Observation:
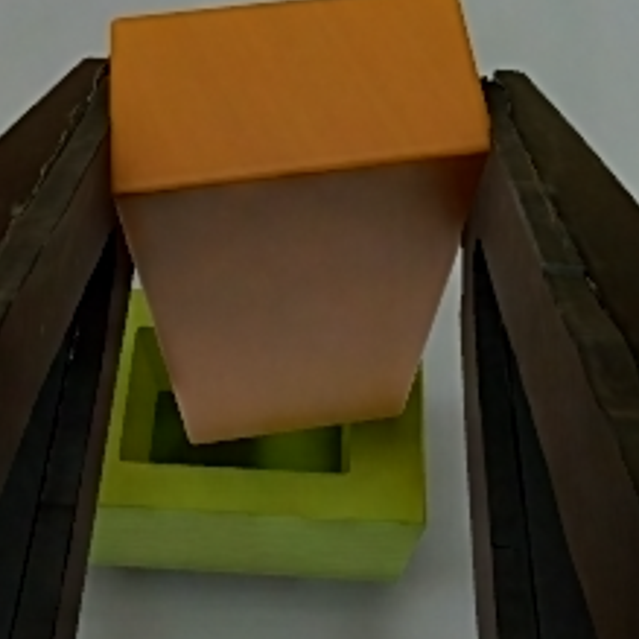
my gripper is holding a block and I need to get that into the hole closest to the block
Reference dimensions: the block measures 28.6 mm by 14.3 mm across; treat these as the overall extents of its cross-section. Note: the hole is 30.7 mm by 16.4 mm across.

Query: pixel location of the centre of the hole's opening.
(238, 397)
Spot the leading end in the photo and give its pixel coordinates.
(291, 370)
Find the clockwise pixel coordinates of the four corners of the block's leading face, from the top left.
(184, 327), (384, 301), (403, 416), (189, 446)
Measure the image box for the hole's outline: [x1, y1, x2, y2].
[117, 325, 351, 474]
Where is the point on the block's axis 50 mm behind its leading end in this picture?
(293, 248)
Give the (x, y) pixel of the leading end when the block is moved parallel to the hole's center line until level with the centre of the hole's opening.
(291, 375)
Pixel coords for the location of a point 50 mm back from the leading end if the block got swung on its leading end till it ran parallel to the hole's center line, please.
(292, 238)
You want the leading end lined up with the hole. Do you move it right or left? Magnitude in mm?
left, 7.2 mm
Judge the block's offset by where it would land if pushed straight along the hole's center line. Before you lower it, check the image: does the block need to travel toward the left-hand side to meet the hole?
Yes
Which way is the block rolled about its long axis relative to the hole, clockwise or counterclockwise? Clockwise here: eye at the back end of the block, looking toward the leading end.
counterclockwise
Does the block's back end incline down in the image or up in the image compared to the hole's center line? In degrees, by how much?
down, 1°
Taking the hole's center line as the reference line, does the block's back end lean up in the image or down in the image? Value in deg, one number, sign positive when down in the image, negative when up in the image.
1
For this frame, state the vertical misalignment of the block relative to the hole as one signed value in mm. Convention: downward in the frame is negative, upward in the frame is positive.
+2.6 mm
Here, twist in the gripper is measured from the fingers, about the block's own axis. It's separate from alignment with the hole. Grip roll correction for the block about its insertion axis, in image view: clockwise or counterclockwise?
clockwise
